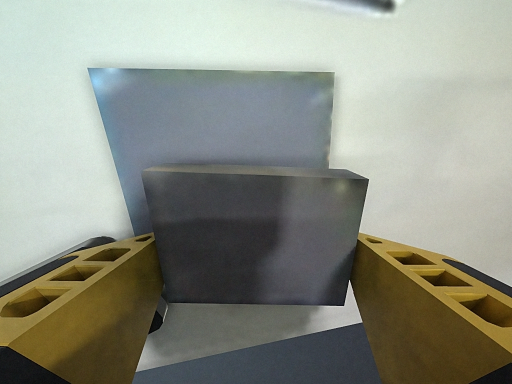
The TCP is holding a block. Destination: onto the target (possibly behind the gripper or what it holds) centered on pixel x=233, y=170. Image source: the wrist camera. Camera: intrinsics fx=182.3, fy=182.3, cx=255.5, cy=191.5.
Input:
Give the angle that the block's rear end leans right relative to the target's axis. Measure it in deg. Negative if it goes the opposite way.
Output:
-11
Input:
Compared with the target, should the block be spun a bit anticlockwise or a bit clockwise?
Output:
anticlockwise
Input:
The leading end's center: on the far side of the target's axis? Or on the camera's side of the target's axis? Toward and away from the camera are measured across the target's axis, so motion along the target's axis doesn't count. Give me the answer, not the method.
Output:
Far side
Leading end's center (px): (255, 225)
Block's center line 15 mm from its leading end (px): (255, 241)
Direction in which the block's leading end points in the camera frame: [0.01, -0.32, 0.95]
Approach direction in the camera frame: [-0.18, -0.27, 0.95]
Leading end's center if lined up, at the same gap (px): (234, 173)
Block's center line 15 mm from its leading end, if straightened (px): (261, 239)
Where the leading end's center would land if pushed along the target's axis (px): (252, 217)
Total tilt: 11°
